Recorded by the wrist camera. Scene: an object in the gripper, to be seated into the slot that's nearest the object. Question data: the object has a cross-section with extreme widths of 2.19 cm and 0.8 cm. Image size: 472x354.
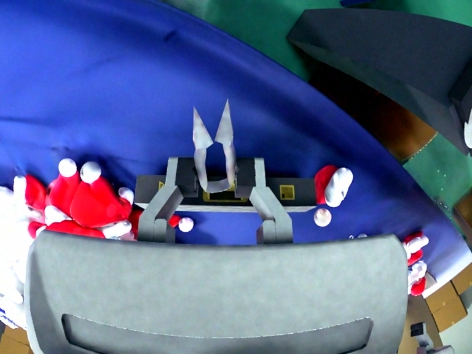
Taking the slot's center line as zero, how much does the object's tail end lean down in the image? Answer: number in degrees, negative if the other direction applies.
-1
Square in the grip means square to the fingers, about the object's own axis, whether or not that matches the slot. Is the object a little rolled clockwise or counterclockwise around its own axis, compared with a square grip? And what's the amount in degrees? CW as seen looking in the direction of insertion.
counterclockwise, 11 deg
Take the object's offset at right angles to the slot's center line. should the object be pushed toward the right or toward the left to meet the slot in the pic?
toward the right
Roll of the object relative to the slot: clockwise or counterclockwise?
counterclockwise
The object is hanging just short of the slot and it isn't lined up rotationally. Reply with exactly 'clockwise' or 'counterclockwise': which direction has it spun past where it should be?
counterclockwise
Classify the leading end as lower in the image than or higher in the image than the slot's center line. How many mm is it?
higher, 3 mm
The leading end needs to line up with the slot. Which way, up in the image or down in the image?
down
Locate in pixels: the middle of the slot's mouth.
[225, 191]
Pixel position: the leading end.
[217, 186]
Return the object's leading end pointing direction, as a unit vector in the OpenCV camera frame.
[-0.05, 0.31, 0.95]
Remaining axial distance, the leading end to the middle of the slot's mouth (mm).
Can't tell exactly when looking along the axis: about 0 to 9 mm. A side view would help.
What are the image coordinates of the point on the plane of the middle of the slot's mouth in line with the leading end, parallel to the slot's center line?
[217, 187]
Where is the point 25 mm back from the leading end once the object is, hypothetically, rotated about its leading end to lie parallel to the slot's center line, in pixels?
[216, 176]
